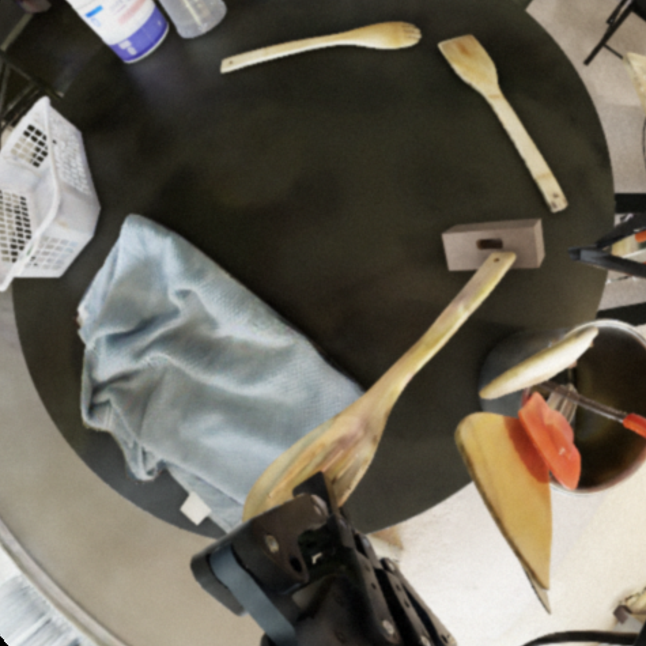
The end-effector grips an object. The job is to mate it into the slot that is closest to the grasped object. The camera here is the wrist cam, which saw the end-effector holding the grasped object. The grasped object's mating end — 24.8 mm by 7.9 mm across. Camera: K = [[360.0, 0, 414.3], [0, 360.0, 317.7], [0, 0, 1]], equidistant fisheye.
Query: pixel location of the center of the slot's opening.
(489, 244)
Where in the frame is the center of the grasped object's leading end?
(505, 254)
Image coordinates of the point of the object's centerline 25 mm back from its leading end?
(493, 267)
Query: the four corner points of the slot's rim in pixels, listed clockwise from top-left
(475, 239), (502, 238), (503, 248), (477, 249)
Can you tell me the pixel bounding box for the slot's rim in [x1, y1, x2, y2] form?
[475, 238, 503, 249]
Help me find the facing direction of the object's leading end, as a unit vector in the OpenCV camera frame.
[0.57, -0.58, 0.58]
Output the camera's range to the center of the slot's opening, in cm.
34.8 cm
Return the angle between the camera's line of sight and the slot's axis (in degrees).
24°
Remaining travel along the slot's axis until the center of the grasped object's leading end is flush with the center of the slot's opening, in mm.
Can't tell exactly from this far: probably 0 to 24 mm. A closer look would help.
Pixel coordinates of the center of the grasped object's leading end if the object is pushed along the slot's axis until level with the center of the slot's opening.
(506, 253)
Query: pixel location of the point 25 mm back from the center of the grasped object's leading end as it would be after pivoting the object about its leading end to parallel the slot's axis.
(497, 263)
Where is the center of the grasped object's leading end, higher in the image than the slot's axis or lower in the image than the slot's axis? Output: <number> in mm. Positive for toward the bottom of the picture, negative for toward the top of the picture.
+6.2
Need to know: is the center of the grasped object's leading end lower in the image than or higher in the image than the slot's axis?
Lower
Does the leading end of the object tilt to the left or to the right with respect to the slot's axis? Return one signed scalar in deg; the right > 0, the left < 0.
+8
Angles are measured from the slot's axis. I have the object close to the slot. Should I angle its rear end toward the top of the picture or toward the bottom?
Top
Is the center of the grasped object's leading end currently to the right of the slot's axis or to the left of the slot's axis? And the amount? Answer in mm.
Right, 17.2 mm
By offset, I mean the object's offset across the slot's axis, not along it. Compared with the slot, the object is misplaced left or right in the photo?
Right
